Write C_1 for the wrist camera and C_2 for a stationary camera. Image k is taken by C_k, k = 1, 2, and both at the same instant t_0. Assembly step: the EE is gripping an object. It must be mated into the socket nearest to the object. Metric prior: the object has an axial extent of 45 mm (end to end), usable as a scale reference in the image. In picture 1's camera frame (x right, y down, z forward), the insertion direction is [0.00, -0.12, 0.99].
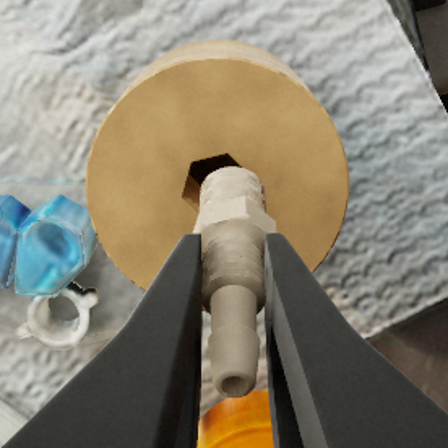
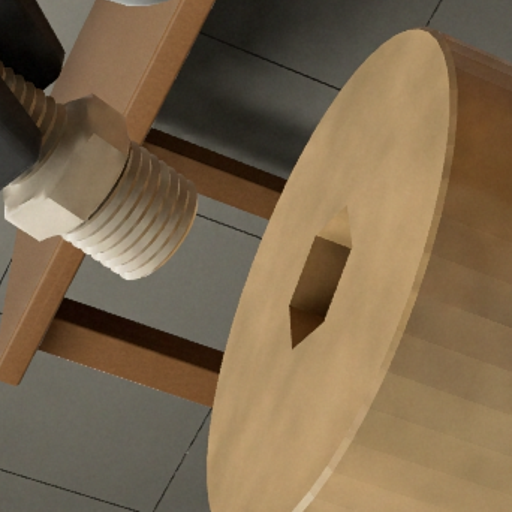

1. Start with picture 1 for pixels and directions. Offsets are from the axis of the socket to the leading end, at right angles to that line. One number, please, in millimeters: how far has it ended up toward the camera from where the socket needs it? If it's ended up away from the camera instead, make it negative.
+5.3 mm
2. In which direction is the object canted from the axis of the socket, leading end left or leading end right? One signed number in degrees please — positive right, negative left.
1
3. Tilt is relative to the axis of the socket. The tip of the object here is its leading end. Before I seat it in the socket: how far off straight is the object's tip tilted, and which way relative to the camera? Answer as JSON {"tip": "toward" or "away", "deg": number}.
{"tip": "toward", "deg": 19}
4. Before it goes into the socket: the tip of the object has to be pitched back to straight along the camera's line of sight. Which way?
Away from the lens
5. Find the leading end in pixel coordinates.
[232, 191]
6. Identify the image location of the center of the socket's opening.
[217, 188]
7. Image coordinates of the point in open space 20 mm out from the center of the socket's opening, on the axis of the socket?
[216, 220]
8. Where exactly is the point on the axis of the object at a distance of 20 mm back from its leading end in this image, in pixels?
[233, 261]
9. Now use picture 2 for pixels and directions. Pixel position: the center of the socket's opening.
[319, 276]
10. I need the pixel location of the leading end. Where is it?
[161, 232]
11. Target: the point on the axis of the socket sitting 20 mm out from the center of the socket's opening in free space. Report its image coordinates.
[157, 217]
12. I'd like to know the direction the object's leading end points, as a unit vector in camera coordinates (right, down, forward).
[0.66, 0.56, 0.50]
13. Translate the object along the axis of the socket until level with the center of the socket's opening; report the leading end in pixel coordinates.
[301, 283]
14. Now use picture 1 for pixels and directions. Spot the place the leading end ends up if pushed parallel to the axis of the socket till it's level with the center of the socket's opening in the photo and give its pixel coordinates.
[231, 166]
